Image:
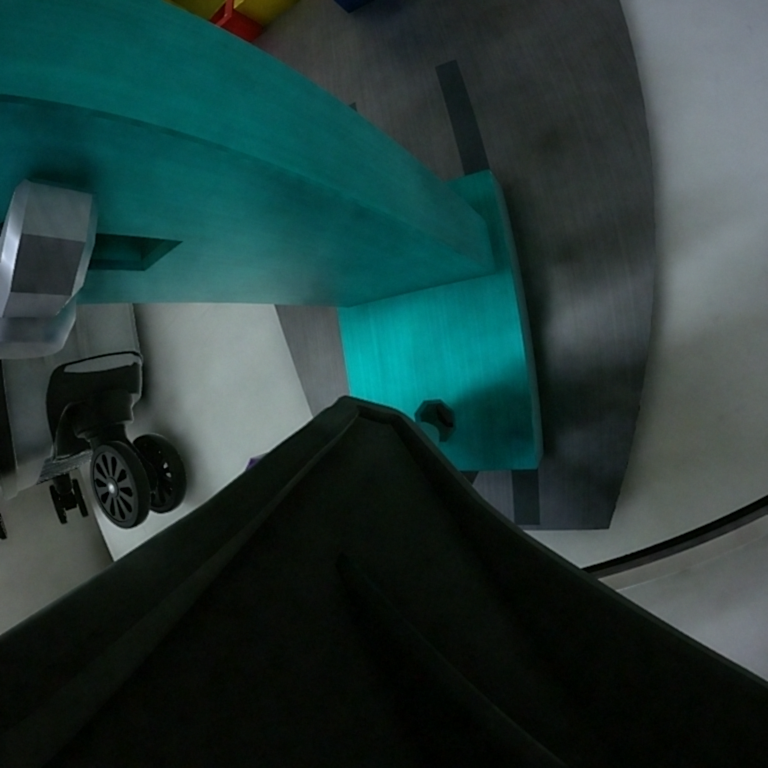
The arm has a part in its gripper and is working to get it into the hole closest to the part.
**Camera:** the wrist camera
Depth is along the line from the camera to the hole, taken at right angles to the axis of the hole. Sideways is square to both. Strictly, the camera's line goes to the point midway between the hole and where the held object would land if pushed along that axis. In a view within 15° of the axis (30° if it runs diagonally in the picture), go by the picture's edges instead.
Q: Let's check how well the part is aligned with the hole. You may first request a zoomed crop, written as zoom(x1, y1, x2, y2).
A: zoom(380, 380, 490, 490)
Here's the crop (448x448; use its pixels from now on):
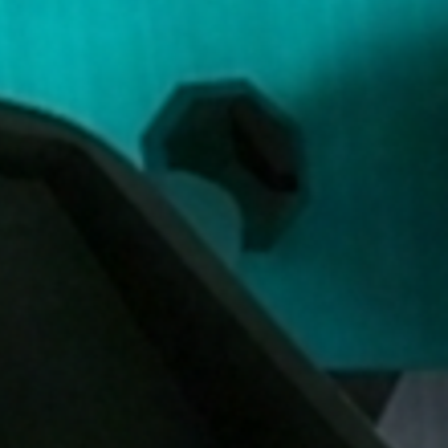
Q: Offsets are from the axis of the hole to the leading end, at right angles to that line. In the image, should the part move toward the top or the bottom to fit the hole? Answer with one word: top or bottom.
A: top
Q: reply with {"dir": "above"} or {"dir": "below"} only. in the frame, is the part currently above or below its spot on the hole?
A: {"dir": "below"}
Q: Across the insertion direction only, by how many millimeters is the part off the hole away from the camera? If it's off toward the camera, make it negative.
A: +2.6 mm
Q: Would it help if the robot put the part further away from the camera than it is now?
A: No
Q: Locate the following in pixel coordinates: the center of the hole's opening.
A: (222, 168)
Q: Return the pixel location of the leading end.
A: (206, 219)
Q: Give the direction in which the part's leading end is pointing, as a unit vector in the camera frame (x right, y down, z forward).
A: [0.49, -0.11, 0.86]
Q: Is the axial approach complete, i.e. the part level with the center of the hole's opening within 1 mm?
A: Yes
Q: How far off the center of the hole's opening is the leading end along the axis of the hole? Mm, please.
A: 0.6 mm
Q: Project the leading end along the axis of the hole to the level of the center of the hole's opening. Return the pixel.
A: (210, 217)
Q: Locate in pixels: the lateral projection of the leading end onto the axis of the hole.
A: (218, 170)
